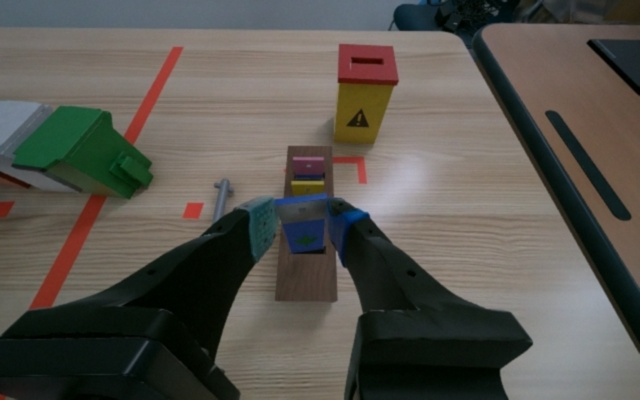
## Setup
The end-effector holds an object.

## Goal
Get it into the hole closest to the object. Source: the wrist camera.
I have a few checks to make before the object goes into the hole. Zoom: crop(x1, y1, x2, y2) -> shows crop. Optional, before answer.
crop(250, 180, 350, 280)
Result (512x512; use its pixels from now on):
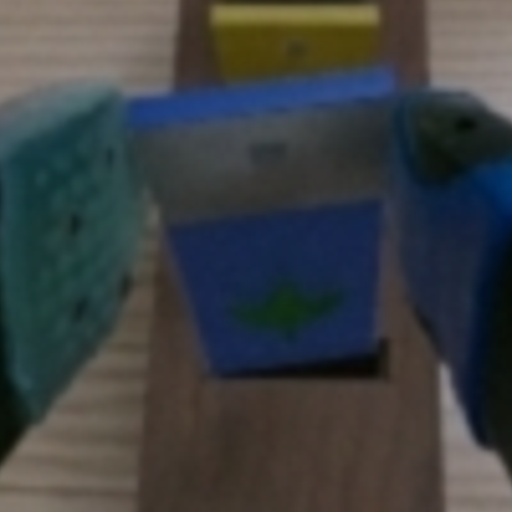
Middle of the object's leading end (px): (292, 354)
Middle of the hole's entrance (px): (294, 360)
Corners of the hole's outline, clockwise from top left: (203, 340), (385, 340), (386, 381), (201, 381)
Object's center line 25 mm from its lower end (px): (285, 294)
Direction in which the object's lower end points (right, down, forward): [-0.01, 0.52, 0.85]

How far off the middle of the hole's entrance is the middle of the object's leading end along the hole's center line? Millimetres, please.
Can't tell exactly when looking along the axis: probably 0 to 15 mm. A side view would settle it.
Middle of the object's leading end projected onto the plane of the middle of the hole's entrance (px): (293, 359)
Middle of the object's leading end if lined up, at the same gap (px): (293, 356)

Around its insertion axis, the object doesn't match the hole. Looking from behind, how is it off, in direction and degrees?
Counter-clockwise by 8°

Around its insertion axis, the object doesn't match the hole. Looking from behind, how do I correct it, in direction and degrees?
Clockwise by 8°

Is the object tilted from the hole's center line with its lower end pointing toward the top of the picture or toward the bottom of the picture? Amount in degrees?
5° down

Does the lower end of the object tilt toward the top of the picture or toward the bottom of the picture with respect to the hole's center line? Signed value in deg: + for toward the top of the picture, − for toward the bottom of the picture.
-5

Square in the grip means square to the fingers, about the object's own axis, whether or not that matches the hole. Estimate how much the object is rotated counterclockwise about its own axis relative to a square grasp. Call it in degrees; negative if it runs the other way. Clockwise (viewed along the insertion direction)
8

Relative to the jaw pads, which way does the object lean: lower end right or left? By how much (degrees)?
1° left
